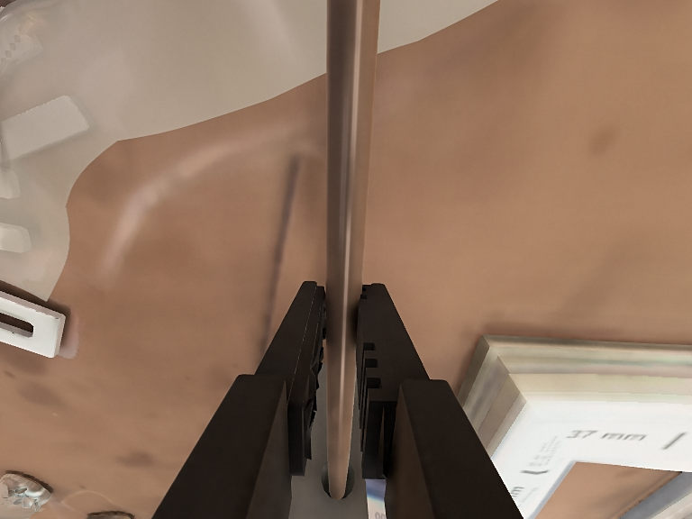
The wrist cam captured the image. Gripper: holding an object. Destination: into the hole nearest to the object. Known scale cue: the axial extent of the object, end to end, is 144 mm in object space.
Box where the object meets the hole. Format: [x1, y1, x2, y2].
[270, 409, 380, 519]
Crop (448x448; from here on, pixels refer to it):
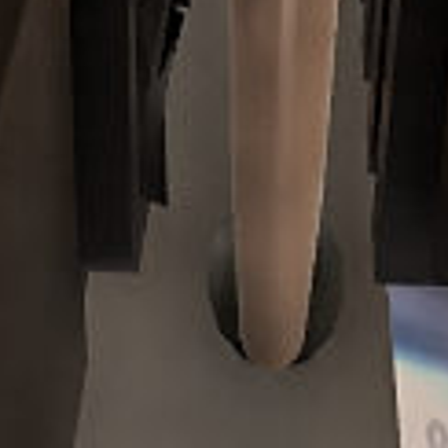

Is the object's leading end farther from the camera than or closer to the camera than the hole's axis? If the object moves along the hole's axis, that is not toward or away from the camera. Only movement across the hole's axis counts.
closer

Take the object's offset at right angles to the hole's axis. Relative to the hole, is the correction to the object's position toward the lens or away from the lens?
Away from the lens

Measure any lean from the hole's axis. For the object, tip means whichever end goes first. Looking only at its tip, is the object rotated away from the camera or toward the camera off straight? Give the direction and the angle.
Toward the camera, 8°

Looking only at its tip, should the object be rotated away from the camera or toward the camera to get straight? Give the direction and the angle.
Away from the camera, 8°

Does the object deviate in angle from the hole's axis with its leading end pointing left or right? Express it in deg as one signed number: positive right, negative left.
1

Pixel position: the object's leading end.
(271, 340)

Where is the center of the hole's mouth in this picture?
(274, 277)

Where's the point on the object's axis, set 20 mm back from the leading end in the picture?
(276, 184)

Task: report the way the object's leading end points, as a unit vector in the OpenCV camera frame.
[-0.03, 0.94, 0.34]

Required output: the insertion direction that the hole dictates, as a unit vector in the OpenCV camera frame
[-0.05, 0.88, 0.47]

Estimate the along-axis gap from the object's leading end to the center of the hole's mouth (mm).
2

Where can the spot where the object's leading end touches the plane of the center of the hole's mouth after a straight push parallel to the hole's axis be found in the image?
(271, 351)
